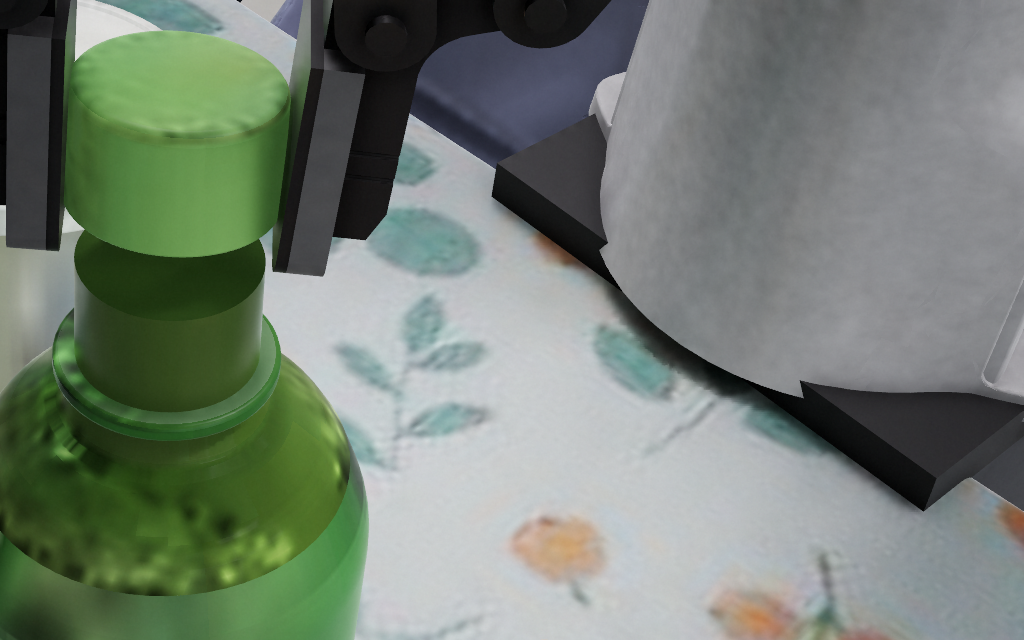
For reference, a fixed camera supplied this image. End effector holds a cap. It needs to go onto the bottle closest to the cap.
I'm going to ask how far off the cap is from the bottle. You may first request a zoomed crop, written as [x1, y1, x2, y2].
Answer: [0, 0, 390, 390]
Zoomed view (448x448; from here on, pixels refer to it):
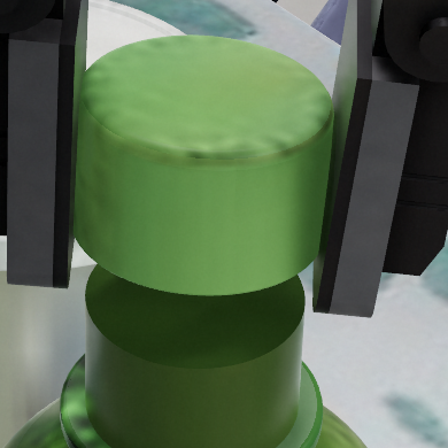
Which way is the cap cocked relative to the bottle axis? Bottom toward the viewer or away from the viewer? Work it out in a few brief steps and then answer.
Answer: Bottom at (198, 226)
10 mm back along its center line: (203, 152)
If it were straight, that would be at (201, 157)
The difference has a component of 5.6 px away from the viewer
At about 5.29 px/mm, that's 5.6 / 5.29 = 1.1 mm
Its top leans asin(1.1 / 10) = 6° that way, so its bottom points toward the viewer
Answer: Toward
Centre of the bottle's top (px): (196, 295)
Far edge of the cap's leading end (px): (200, 161)
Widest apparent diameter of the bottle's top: 220 px
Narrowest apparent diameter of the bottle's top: 140 px
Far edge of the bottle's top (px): (198, 227)
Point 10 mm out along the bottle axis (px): (198, 230)
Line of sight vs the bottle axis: 50°
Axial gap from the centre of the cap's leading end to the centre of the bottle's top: 10.7 mm
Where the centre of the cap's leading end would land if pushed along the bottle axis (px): (196, 296)
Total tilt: 6°
